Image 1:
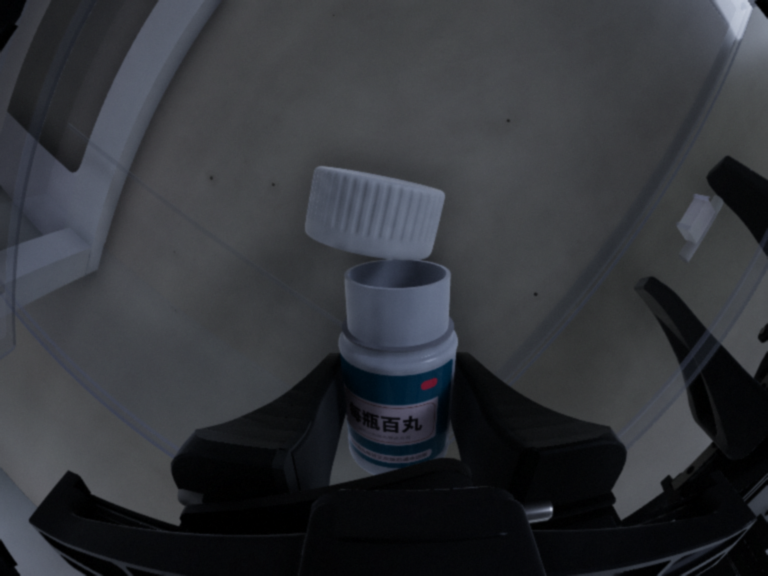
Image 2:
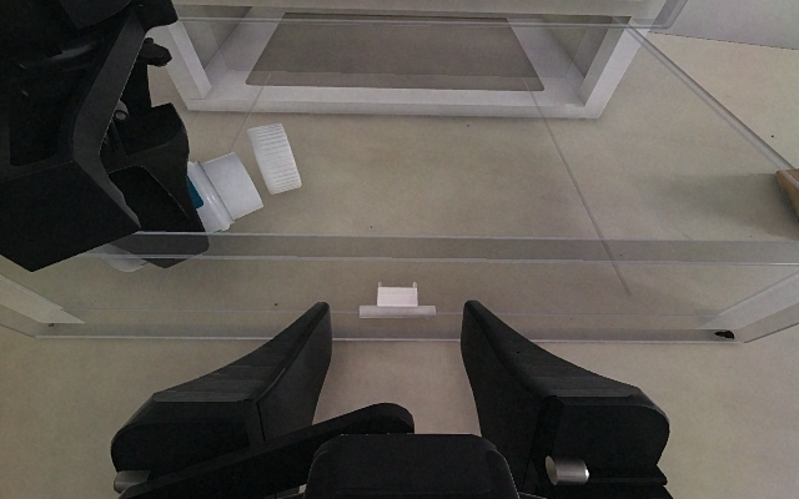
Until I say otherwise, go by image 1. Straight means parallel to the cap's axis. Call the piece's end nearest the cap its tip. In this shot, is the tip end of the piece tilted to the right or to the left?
It's tilted to the left.
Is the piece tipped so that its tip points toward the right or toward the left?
Its tip points toward the left.
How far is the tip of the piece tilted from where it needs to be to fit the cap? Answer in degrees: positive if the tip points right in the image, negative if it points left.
-13.1°
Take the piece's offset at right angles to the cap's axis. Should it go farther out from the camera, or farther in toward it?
Farther in toward the camera, 2 mm.
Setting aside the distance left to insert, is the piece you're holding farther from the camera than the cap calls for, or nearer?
Farther
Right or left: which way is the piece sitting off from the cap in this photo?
right
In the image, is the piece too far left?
No
